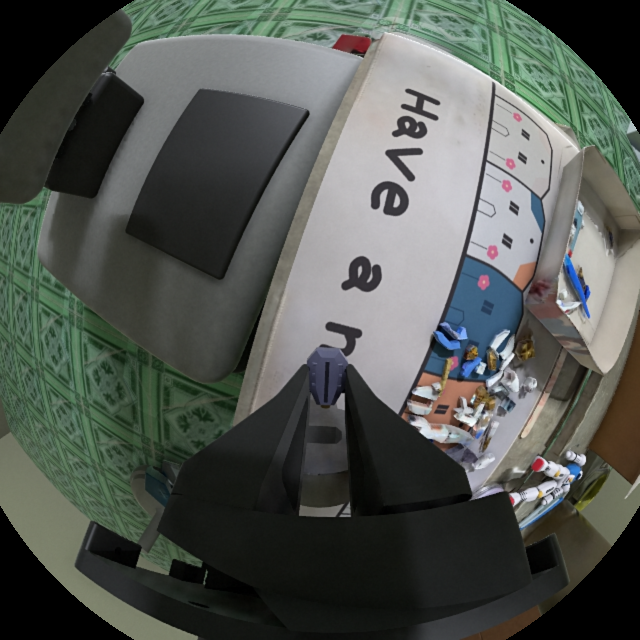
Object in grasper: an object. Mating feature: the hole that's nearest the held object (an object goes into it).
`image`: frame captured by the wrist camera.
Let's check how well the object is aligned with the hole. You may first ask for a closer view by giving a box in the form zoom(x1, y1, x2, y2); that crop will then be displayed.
zoom(240, 320, 420, 500)
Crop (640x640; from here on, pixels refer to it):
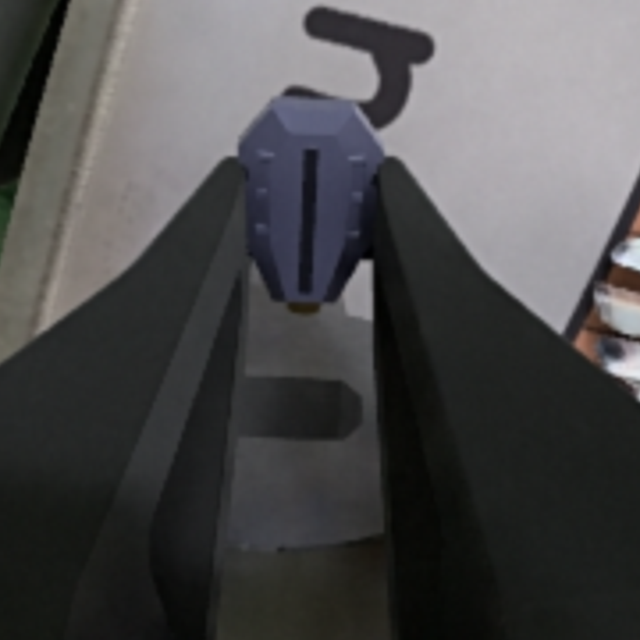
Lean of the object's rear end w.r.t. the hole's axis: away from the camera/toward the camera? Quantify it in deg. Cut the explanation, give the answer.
2° toward
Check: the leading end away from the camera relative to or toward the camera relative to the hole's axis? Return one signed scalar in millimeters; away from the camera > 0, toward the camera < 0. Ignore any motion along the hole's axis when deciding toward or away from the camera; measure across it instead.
-3
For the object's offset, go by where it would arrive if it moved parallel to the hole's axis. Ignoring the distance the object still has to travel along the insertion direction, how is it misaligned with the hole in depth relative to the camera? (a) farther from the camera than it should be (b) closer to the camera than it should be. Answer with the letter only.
b
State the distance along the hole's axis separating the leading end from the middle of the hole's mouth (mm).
19
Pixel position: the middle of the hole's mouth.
x=285, y=406
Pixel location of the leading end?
x=303, y=305
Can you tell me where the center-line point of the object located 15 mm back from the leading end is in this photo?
x=308, y=205
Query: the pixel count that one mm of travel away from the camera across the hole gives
4.0
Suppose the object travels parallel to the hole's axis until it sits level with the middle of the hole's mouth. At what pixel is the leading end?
x=298, y=417
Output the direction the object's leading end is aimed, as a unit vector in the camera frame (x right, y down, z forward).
[-0.03, 0.97, 0.22]
